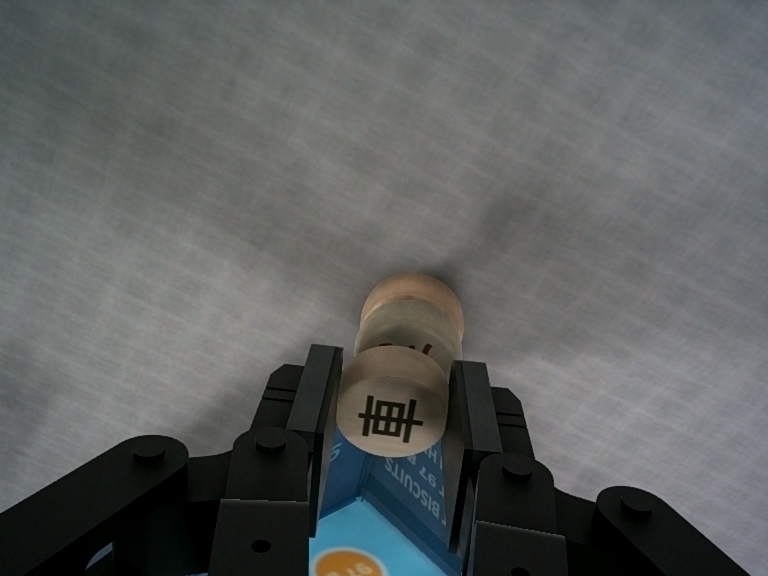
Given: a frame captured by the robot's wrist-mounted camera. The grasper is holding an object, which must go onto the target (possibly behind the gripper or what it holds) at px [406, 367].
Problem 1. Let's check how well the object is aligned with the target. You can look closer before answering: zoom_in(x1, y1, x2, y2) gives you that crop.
zoom_in(330, 290, 530, 490)
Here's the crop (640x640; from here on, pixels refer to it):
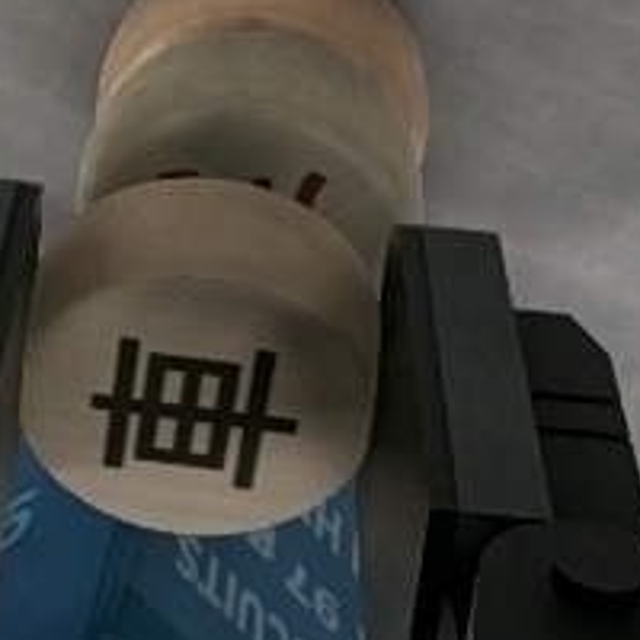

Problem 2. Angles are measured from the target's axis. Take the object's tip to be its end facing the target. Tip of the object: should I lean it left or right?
Right.

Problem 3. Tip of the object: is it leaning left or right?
Left.

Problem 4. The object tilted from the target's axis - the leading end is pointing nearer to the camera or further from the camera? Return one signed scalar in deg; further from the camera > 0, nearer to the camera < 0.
-2

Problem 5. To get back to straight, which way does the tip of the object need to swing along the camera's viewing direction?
Away from the camera

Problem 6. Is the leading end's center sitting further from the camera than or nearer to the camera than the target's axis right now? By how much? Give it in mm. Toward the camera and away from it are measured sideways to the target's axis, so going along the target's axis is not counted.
0 mm
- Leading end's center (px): [204, 307]
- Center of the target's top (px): [243, 246]
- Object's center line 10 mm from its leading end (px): [195, 408]
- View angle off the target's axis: 39 deg
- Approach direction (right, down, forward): [0.11, -0.54, 0.83]
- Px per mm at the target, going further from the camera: 10.9
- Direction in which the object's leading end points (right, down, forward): [0.07, -0.58, 0.81]
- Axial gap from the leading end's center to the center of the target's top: 8 mm
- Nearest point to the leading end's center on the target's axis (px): [233, 315]
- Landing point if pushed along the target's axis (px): [214, 238]
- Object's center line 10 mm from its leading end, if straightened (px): [189, 403]
